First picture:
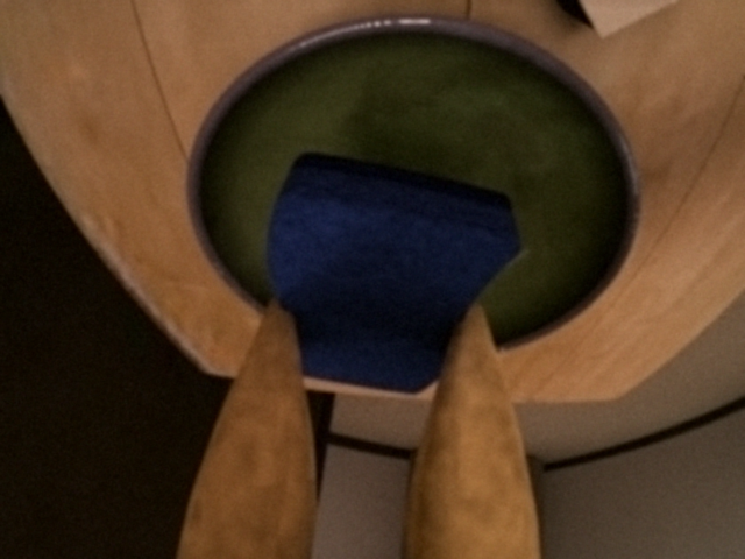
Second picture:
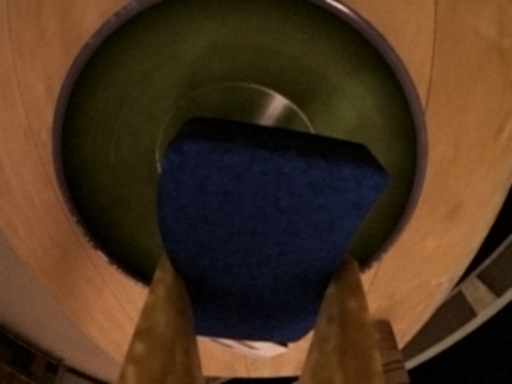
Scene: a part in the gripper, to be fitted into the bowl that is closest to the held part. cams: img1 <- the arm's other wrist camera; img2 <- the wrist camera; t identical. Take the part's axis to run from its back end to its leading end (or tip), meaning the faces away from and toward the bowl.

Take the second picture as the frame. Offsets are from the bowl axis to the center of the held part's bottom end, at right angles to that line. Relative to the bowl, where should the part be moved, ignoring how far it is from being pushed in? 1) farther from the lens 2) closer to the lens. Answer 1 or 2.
2

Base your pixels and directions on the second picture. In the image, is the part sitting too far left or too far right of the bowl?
Right
